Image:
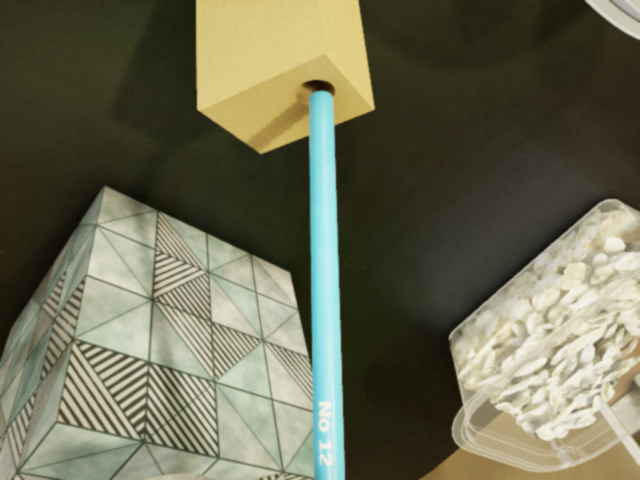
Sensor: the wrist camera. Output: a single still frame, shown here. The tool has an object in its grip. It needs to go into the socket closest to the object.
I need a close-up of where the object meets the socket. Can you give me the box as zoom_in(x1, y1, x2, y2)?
zoom_in(250, 60, 380, 190)
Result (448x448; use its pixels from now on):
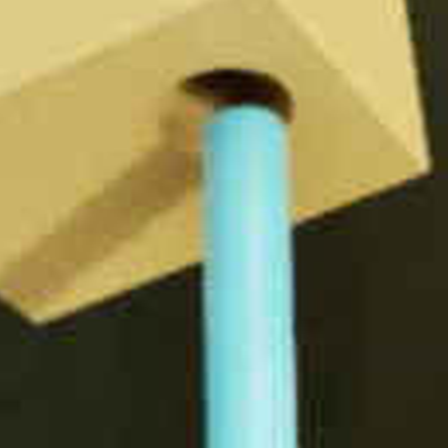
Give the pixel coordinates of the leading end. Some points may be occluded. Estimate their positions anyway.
(244, 124)
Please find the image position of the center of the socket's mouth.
(223, 114)
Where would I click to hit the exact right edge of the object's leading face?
(286, 122)
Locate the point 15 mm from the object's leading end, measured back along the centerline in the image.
(248, 276)
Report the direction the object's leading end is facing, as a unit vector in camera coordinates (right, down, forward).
[-0.02, -0.94, 0.34]
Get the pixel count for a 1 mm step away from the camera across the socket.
7.0
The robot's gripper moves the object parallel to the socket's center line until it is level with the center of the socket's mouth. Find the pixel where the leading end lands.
(243, 111)
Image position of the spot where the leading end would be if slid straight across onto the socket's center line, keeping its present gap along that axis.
(224, 127)
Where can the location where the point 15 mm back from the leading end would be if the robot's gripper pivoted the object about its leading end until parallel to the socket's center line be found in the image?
(261, 273)
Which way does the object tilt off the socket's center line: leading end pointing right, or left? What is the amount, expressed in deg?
4° right
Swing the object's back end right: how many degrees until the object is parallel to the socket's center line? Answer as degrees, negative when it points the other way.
+4
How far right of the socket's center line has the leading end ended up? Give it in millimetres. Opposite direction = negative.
+1.8
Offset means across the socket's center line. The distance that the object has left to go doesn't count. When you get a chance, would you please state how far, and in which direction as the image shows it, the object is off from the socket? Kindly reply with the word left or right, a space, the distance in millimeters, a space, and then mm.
right 1.8 mm
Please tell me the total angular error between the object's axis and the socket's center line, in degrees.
4
